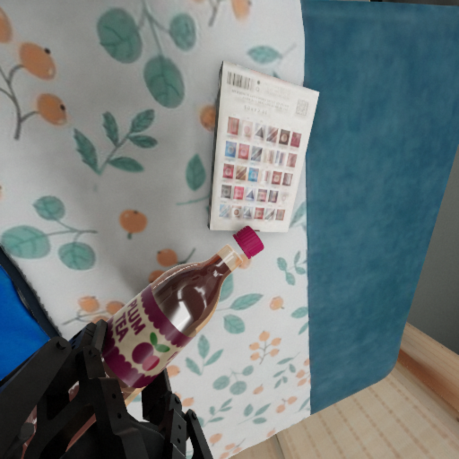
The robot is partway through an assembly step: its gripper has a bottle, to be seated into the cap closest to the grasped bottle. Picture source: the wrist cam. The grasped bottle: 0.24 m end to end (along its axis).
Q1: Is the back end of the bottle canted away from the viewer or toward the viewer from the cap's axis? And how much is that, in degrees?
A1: 13° toward
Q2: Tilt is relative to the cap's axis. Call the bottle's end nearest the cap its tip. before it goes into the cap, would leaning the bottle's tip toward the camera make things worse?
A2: no
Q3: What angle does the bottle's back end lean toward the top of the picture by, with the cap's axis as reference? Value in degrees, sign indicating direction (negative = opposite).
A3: -7
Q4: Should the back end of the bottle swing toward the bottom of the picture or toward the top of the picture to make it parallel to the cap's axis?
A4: Up
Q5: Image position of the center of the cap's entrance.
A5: (240, 247)
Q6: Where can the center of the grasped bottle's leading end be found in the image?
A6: (234, 252)
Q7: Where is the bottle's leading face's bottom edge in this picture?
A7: (242, 261)
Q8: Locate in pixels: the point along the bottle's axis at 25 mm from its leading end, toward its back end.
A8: (217, 269)
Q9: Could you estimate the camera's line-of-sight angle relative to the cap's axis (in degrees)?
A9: 89
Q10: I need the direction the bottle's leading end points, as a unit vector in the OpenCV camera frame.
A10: [0.73, -0.63, 0.25]
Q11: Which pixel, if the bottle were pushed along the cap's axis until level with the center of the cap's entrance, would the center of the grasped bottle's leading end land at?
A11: (241, 248)
